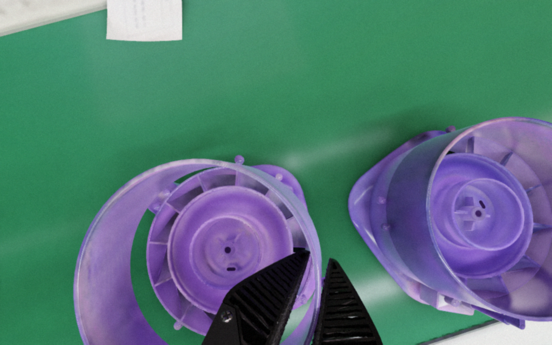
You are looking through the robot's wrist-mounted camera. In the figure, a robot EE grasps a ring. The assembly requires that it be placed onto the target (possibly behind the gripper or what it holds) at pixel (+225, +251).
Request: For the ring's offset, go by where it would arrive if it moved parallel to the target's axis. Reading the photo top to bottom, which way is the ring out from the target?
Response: Toward the bottom
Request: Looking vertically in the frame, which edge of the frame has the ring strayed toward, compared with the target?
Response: The bottom edge
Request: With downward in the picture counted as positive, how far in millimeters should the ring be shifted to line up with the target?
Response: -4.2 mm
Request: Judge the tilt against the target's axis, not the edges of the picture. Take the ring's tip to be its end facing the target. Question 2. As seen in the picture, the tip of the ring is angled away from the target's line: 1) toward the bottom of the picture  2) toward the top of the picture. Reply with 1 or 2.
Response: 2
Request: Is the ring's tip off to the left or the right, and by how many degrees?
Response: The right, 4°
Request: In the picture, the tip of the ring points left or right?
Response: right
